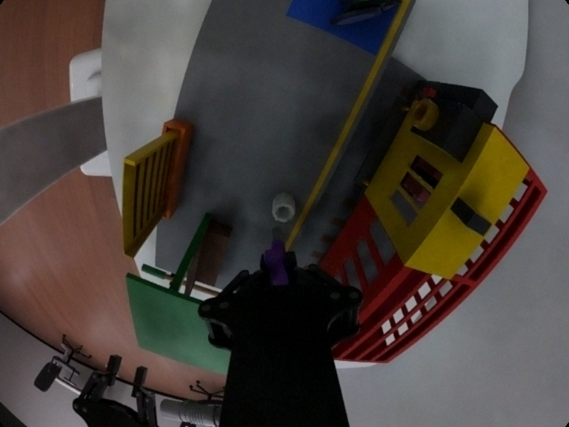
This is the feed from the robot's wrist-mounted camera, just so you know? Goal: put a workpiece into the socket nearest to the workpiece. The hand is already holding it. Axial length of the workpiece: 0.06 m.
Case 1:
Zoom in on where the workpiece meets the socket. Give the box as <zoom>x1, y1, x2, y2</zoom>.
<zoom>240, 180, 340, 280</zoom>
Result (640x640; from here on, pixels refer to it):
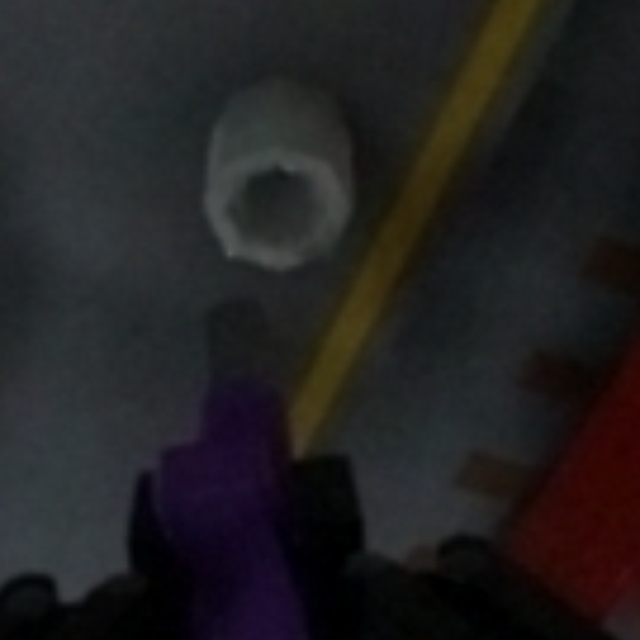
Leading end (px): (238, 313)
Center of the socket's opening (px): (278, 209)
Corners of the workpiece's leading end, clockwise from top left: (209, 300), (255, 289), (267, 326), (222, 337)
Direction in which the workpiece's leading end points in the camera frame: [-0.05, -0.50, 0.86]
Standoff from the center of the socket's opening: 28.1 mm
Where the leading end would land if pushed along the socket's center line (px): (245, 212)

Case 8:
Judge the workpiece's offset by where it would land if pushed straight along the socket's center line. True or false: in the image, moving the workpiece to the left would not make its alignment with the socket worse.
False

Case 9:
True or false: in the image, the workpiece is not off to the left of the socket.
False

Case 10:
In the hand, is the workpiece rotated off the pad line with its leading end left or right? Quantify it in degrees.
0°

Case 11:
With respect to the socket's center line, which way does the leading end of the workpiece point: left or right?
Left

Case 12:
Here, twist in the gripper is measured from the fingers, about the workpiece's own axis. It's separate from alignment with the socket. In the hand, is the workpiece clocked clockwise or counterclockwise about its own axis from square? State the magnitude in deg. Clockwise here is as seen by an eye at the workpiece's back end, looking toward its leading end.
Counterclockwise, 10°

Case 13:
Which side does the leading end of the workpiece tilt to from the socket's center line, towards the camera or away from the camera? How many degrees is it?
Away, 1°
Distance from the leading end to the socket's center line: 5.4 mm
